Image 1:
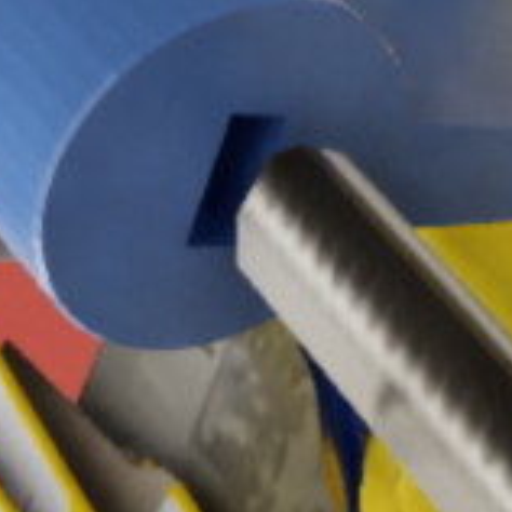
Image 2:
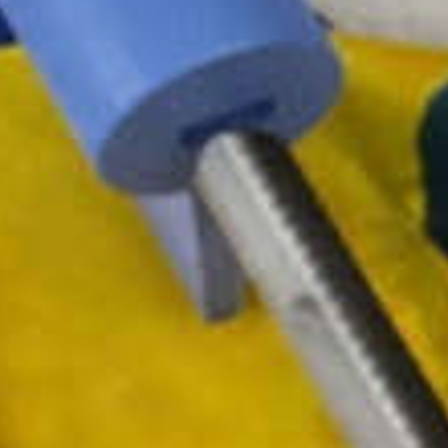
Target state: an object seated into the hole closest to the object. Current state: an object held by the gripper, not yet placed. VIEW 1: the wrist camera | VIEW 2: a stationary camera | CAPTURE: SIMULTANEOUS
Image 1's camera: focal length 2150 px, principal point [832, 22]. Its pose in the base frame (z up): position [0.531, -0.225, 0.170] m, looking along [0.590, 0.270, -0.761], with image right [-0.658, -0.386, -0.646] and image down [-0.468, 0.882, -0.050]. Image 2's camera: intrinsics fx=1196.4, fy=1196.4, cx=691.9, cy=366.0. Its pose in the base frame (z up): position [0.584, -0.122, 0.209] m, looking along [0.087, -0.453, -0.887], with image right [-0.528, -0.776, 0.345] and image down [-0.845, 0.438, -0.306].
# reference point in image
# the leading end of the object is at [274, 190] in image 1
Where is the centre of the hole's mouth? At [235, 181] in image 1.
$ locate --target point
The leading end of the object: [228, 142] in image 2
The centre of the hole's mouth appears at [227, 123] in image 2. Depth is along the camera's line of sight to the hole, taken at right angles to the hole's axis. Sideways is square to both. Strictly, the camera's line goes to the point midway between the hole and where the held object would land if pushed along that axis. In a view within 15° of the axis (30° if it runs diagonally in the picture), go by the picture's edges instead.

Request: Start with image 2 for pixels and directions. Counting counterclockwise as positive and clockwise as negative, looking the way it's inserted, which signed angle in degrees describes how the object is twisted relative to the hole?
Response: -8.3°
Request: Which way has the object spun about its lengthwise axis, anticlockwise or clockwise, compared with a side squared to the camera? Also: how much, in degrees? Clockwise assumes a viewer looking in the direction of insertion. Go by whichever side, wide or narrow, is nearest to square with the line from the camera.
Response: Clockwise, 22.0 degrees
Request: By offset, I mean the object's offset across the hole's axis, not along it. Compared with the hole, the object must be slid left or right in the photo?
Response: Right
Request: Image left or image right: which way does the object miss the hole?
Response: Image left
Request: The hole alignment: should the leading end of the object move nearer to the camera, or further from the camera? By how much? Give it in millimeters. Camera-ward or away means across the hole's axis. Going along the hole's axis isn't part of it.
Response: Nearer, 3 mm
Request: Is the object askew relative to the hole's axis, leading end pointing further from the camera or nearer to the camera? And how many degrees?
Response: Further, 3.0 degrees
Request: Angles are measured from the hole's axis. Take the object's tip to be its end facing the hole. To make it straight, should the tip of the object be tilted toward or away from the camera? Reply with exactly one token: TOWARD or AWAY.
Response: TOWARD
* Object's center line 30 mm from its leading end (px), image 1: [484, 431]
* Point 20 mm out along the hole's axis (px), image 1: [381, 332]
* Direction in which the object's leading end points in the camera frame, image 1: [-0.62, -0.48, 0.62]
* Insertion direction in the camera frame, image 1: [-0.66, -0.47, 0.59]
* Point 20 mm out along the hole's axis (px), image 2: [315, 269]
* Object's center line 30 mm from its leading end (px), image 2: [356, 357]
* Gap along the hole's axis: 1 mm
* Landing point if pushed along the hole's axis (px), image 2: [225, 136]
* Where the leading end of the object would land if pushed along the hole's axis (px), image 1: [268, 184]
